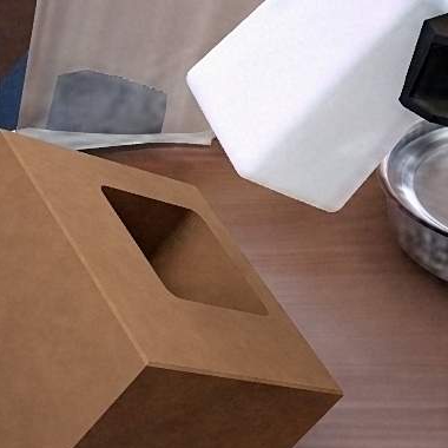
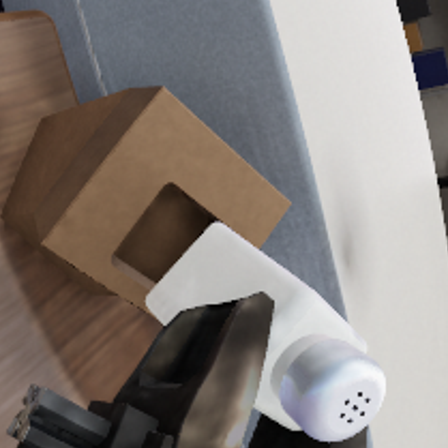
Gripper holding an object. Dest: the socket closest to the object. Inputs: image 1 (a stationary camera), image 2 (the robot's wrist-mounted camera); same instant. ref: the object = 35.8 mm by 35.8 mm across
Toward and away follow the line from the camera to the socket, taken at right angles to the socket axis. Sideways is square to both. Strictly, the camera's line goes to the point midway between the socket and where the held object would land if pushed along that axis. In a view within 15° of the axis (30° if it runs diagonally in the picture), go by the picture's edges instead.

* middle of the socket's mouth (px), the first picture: [185, 251]
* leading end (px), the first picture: [256, 148]
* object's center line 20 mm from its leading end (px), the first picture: [314, 88]
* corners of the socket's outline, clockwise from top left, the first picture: [96, 183], [197, 211], [273, 318], [171, 297]
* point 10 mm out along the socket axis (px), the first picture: [211, 221]
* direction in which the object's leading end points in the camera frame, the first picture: [-0.61, 0.66, 0.44]
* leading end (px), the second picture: [213, 290]
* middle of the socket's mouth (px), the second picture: [175, 248]
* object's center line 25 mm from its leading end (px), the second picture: [246, 318]
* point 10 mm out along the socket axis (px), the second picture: [185, 256]
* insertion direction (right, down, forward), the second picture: [-0.49, -0.09, 0.87]
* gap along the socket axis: 28.9 mm
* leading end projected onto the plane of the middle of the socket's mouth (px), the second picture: [182, 262]
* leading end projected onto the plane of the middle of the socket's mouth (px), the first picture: [181, 235]
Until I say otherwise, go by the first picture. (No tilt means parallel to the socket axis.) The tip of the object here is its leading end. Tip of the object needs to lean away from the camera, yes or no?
No
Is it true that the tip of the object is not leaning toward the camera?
Yes
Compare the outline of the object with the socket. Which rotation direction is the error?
Clockwise
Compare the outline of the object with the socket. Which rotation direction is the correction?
Counterclockwise
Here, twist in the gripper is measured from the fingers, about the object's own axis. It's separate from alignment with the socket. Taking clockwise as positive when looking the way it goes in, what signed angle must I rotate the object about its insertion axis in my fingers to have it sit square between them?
-5°
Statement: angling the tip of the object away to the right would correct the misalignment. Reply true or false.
true
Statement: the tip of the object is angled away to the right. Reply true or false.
false
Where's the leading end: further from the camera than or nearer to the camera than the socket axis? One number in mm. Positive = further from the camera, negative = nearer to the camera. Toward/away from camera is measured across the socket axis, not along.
+6.0
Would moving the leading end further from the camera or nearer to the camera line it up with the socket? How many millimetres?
nearer, 6.0 mm
